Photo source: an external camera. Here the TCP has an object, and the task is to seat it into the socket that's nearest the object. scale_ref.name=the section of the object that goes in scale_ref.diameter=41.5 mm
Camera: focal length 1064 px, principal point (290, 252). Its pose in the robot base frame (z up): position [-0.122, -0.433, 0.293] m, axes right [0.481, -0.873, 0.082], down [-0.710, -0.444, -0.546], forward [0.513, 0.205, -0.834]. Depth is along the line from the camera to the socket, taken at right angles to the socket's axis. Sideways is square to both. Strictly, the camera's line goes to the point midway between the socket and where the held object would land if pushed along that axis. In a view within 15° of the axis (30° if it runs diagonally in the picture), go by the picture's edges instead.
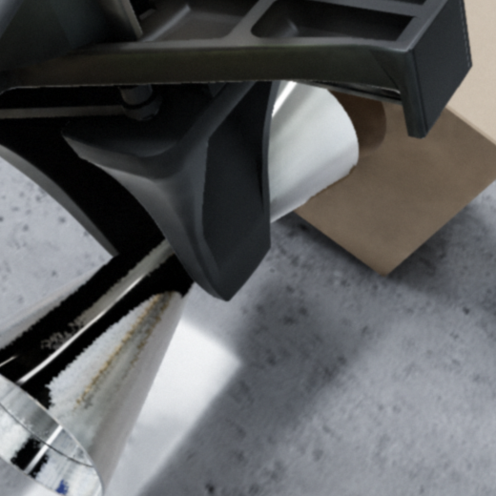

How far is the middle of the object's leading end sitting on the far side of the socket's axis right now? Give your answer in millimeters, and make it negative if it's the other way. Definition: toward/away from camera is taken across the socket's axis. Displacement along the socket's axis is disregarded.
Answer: -2
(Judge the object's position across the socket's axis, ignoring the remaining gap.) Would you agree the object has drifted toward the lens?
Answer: Yes
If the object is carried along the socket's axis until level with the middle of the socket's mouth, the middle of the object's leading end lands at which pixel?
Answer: (314, 96)
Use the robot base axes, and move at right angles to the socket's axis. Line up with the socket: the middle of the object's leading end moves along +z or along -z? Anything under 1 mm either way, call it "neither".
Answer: -z
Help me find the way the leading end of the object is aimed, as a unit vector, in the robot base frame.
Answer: [1.00, -0.06, -0.05]
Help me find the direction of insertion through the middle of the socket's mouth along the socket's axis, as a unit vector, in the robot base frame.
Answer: [1.00, 0.00, 0.00]
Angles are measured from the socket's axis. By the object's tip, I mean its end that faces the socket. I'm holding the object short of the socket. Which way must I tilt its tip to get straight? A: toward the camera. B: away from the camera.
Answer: A
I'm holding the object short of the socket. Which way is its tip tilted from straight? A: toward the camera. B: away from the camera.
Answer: B
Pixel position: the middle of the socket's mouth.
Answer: (317, 101)
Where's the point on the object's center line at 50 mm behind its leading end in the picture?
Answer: (187, 243)
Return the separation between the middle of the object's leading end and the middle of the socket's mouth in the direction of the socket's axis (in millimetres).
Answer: 13 mm
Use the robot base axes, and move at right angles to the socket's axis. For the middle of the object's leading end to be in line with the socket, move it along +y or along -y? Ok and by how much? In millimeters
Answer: -y, 1 mm
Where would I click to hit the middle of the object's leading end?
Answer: (293, 125)
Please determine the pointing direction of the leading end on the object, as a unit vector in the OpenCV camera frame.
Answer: [0.53, -0.65, 0.54]
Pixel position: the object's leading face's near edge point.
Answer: (323, 85)
